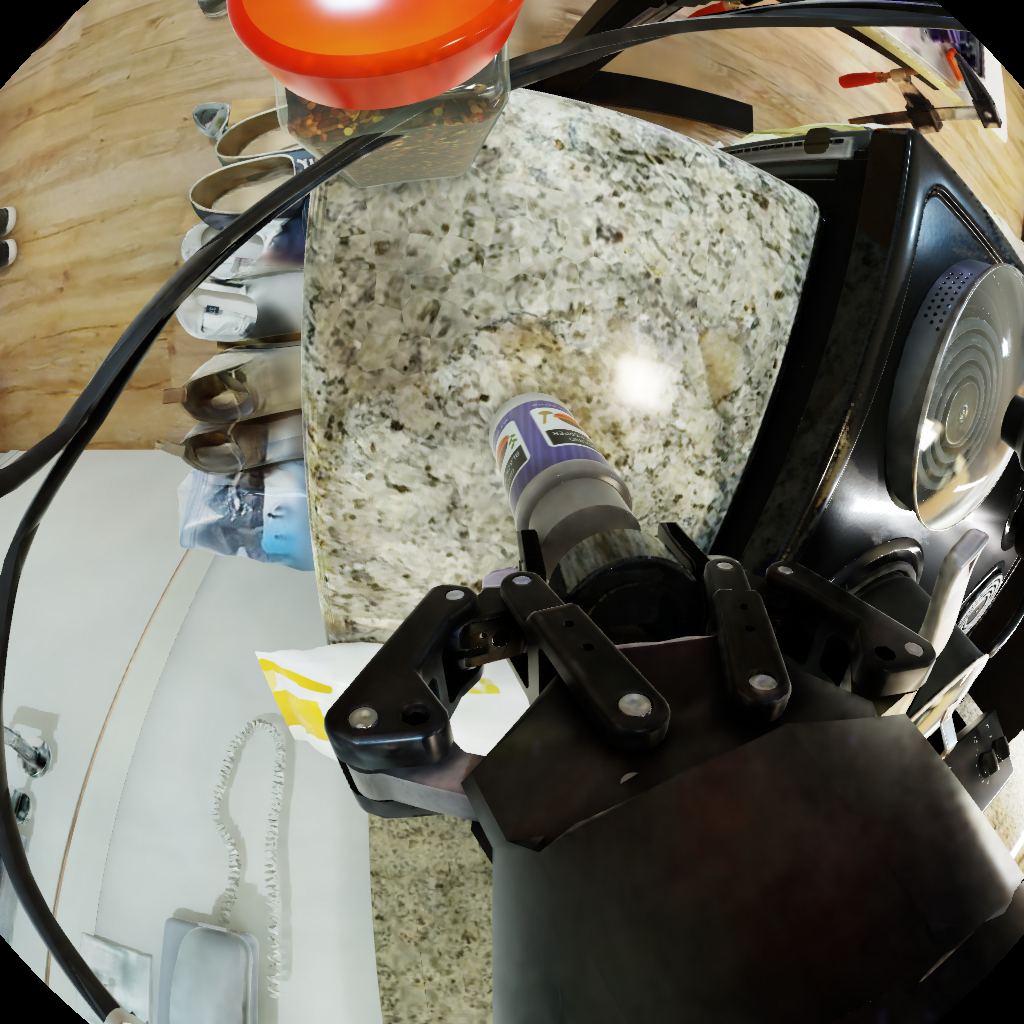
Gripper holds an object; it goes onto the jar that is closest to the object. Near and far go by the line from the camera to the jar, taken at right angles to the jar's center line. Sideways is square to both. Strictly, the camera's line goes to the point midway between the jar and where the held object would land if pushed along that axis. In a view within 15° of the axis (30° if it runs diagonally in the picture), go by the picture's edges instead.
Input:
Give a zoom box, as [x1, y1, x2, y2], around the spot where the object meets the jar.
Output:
[470, 460, 720, 710]
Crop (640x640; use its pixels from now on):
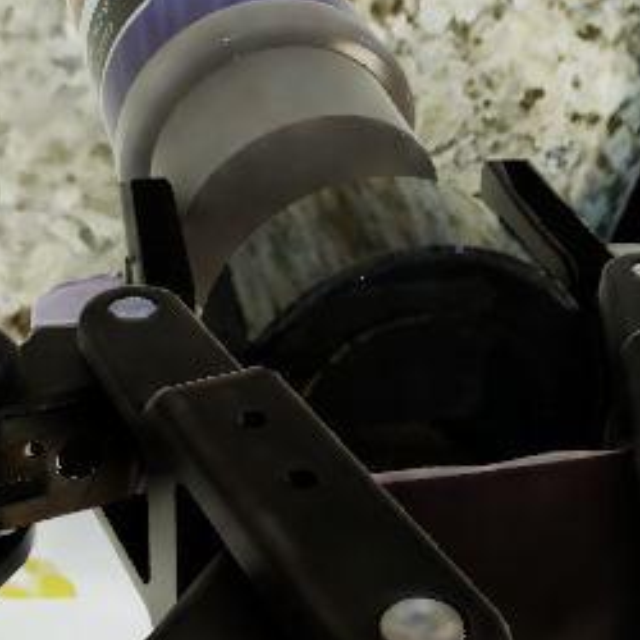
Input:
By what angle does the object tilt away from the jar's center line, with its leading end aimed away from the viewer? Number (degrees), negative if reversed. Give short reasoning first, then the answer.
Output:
If it were straight, the object would be seen about 49° from end-on
It's seen about 32° from end-on
Its tail end leans 49 - 32 = 17° toward the viewer, so its leading end points away from the viewer
Answer: 17
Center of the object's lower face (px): x=373, y=344
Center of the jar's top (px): x=313, y=233
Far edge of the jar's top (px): x=355, y=318
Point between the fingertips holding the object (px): x=323, y=226
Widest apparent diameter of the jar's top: 276 px
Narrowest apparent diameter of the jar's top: 202 px
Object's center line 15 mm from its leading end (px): x=404, y=406
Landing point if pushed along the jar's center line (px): x=317, y=231
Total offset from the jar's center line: 0.6 mm
